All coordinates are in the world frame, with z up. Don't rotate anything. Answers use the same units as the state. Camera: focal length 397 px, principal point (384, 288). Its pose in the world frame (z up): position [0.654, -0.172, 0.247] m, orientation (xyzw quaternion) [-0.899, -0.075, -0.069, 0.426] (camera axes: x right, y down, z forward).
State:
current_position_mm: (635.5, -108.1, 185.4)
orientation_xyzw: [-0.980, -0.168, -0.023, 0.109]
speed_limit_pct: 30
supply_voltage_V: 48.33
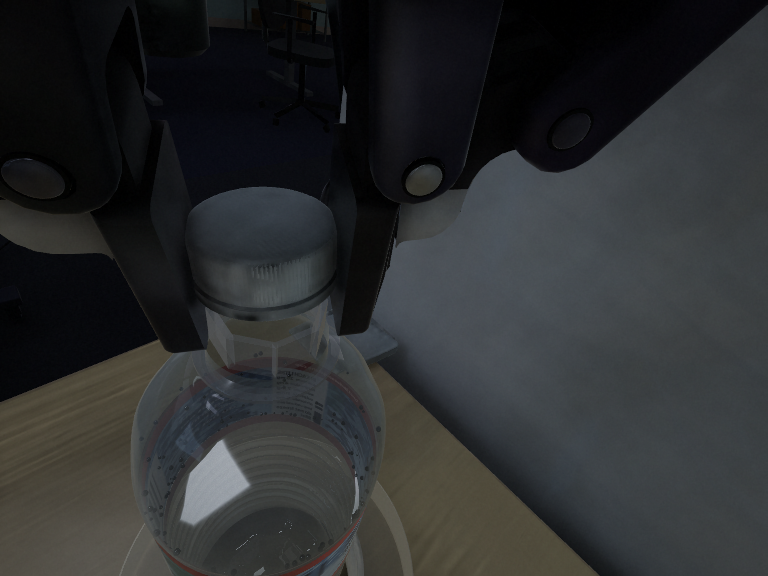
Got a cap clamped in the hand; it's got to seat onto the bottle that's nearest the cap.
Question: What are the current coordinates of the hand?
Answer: (635.5, -108.1, 185.4)

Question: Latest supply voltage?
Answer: 48.33 V

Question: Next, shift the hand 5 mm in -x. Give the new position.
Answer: (630.5, -108.1, 185.4)

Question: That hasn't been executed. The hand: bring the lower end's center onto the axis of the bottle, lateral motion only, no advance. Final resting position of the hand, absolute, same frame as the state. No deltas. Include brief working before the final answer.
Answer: Now at (635.5, -108.1, 185.4)
Move by (1.9, -5.1, 0.0)
x: 635.5 + 1.9 = 637.4
y: -108.1 - 5.1 = -113.2
z: 185.4 + 0.0 = 185.4
So: (637.4, -113.2, 185.4)
